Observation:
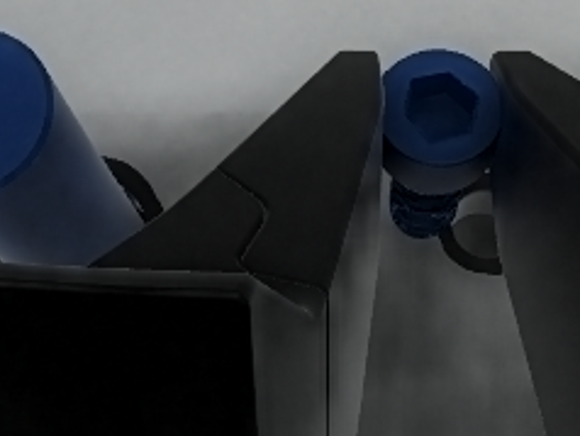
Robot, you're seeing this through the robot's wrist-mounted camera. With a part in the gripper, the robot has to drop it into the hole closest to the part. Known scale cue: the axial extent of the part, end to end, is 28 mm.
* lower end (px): (422, 206)
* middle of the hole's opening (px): (488, 223)
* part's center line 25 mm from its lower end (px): (437, 118)
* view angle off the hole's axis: 18°
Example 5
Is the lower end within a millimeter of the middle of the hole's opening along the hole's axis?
yes
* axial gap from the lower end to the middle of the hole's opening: 0 mm
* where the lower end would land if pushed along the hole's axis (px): (422, 207)
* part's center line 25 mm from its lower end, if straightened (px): (436, 130)
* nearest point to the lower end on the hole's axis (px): (488, 222)
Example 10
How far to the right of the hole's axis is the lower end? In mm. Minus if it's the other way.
-8
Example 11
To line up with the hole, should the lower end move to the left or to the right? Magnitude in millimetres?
right, 8 mm
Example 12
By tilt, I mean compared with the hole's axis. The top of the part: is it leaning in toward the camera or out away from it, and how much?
Out away from the camera, 3 degrees
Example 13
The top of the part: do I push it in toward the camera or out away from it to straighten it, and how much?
In toward the camera, 3 degrees
